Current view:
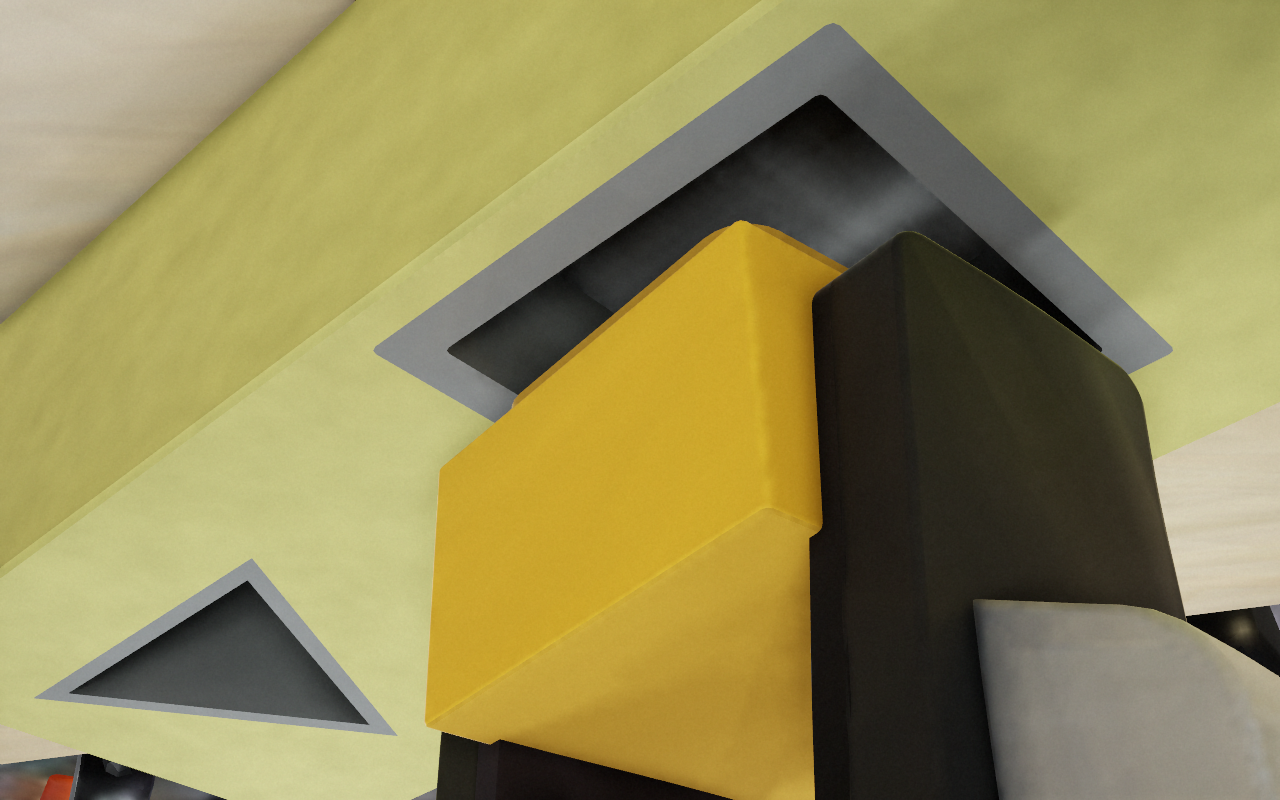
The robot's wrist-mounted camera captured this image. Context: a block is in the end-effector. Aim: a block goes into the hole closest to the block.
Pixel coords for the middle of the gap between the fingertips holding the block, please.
x=777, y=468

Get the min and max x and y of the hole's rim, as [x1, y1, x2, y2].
[444, 91, 1105, 532]

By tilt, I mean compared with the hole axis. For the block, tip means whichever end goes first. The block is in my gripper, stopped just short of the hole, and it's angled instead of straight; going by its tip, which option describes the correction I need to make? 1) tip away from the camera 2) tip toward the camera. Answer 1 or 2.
1

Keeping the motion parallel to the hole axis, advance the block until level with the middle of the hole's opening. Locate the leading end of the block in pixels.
x=754, y=373

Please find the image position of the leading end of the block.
x=755, y=386

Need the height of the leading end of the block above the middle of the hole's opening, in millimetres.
1.2 mm

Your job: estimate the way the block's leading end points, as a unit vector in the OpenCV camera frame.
[-0.03, -0.81, 0.59]

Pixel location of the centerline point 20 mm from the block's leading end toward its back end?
x=779, y=644

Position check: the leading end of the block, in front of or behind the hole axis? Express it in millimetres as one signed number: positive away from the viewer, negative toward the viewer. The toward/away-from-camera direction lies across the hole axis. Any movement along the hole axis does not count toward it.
2.2

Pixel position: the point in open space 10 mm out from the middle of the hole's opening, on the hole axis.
x=791, y=467

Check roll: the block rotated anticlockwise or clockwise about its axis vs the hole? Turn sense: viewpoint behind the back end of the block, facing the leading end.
Anticlockwise

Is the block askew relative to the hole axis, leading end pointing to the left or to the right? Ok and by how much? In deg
0°

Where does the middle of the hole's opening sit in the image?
x=778, y=350

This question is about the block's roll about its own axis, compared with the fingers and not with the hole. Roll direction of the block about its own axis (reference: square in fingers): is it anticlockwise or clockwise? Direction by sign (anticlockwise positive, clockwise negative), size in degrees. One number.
0
